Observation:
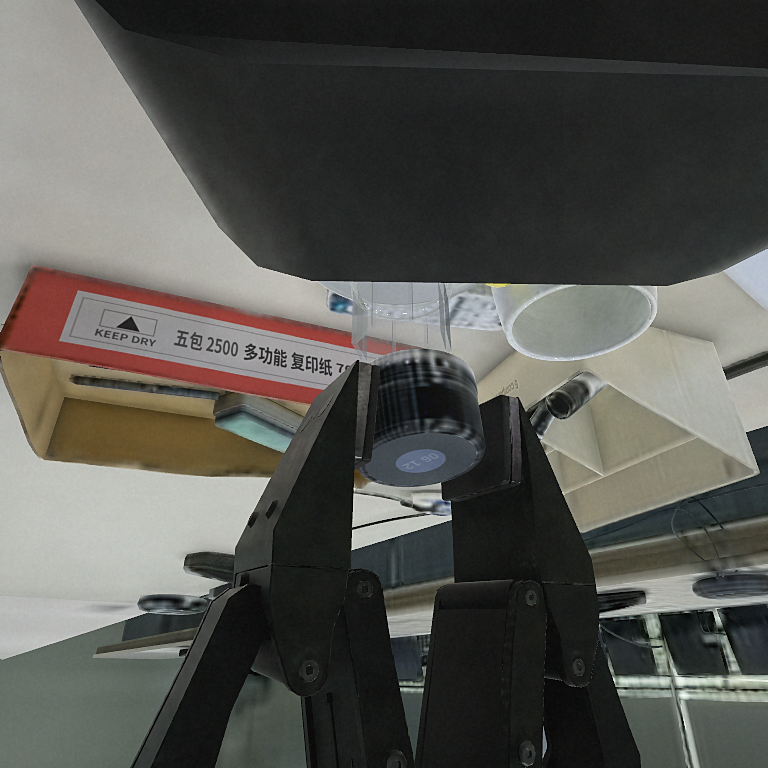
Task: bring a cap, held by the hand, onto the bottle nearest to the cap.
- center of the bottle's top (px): (401, 347)
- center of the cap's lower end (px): (410, 387)
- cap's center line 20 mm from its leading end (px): (420, 460)
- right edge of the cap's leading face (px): (474, 381)
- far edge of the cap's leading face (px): (411, 421)
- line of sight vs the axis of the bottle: 58.6°
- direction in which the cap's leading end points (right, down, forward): [-0.09, -0.82, 0.57]
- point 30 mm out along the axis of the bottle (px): (404, 456)
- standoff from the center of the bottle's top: 12.9 mm
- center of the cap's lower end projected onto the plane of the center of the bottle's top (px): (409, 343)
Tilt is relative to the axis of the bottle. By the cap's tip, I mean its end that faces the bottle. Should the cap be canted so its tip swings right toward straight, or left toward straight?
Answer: Right
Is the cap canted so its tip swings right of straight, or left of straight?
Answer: Left
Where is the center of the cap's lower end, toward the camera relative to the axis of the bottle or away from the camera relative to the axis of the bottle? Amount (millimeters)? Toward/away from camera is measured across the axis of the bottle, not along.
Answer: toward, 1.9 mm
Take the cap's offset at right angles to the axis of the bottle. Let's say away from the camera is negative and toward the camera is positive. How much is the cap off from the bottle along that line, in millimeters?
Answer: +1.9 mm
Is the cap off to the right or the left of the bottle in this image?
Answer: The right
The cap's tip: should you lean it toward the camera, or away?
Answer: toward
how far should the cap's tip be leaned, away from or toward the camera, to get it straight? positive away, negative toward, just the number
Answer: -7.0°
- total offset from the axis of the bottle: 2.7 mm
